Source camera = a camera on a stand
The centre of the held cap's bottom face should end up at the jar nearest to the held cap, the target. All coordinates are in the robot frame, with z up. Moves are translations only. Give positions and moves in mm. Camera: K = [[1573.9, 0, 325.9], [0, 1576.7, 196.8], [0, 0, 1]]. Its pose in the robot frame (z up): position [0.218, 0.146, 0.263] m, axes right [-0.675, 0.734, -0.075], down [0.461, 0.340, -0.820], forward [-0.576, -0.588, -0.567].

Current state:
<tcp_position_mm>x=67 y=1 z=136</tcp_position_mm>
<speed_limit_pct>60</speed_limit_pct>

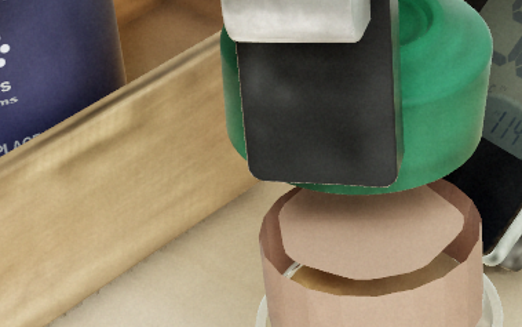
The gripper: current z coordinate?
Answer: 136
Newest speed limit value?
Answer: 60%
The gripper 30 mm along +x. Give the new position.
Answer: x=97 y=1 z=136
